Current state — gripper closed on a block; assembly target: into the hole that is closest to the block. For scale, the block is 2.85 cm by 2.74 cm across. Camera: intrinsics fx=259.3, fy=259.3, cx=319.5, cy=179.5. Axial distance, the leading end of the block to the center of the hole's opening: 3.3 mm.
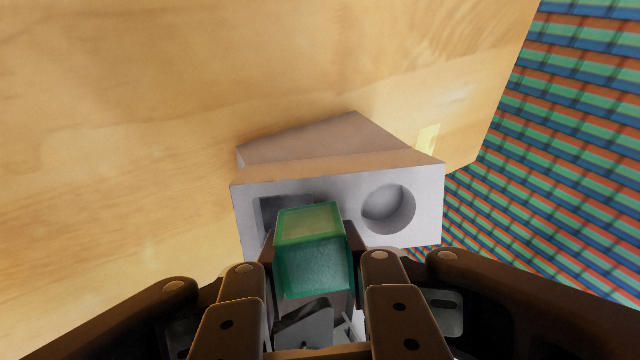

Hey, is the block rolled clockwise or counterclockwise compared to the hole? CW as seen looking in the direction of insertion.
counterclockwise
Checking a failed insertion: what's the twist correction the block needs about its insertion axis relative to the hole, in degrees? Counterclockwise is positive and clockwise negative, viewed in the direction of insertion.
-4°
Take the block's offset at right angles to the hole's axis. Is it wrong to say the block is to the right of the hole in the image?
No
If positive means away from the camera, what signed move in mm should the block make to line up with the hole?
-2 mm
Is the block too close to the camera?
No.
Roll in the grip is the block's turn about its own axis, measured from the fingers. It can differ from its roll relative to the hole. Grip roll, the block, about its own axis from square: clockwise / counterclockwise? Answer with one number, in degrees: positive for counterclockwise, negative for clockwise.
5
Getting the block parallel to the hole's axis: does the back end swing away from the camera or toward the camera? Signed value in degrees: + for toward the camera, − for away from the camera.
5
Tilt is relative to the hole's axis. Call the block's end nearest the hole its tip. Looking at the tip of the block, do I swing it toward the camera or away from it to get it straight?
Away
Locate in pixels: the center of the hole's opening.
(285, 221)
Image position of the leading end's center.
(311, 228)
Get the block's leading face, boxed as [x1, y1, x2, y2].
[277, 199, 343, 255]
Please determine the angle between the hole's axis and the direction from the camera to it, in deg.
26°
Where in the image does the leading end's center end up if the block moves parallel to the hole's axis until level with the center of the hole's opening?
(311, 225)
